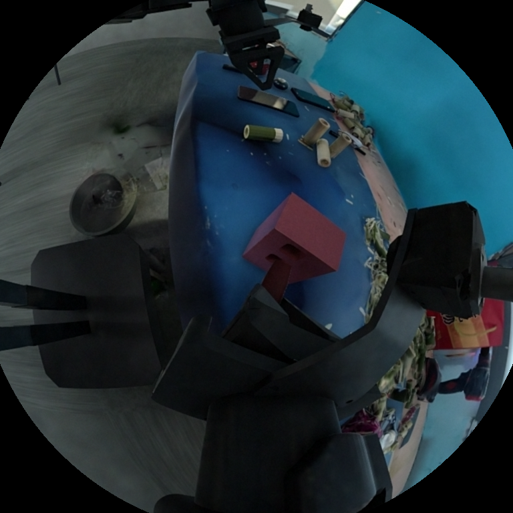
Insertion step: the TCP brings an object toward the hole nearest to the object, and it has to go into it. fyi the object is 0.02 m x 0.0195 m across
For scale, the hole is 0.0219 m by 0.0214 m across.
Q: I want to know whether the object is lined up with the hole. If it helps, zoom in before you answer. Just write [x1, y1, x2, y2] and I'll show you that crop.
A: [250, 220, 350, 320]
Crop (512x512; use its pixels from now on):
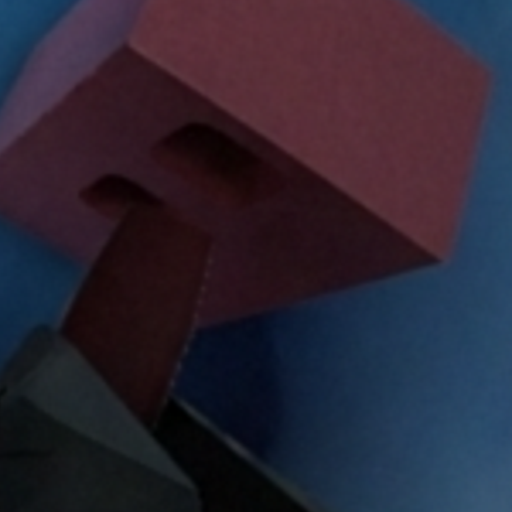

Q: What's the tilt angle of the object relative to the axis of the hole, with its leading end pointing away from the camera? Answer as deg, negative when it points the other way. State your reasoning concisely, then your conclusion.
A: If it were straight, the object would be seen about 66° from end-on
It's seen about 67° from end-on
Its tail end leans 67 - 66 = 1° farther from the camera, so its leading end points closer to the camera
So: -1

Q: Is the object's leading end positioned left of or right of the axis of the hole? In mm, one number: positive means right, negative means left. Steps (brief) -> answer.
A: Leading end at (164, 232), hole at (217, 167)
Gap along the axis ≈ 14.8 mm
Pushed straight in, it lands at (194, 162)
Its miss has a component of 23.7 px left
Scale that way ≈ 5.64 px/mm
Offset = 23.7 / 5.64 = 4.2 mm
So: -4.2

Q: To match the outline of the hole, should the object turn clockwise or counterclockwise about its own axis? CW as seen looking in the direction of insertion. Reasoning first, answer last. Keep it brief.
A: Across its leading end, its midline runs from (121, 212) to (207, 252)
Matched to the hole, that would run from (125, 209) to (202, 255)
So it's rolled about 14° counterclockwise
So: Clockwise

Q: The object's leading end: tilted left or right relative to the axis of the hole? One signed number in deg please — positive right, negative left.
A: -1
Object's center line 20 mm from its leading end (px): (120, 336)
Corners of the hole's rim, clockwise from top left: (140, 152), (198, 115), (299, 184), (234, 212)
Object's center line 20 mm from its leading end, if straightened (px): (119, 335)
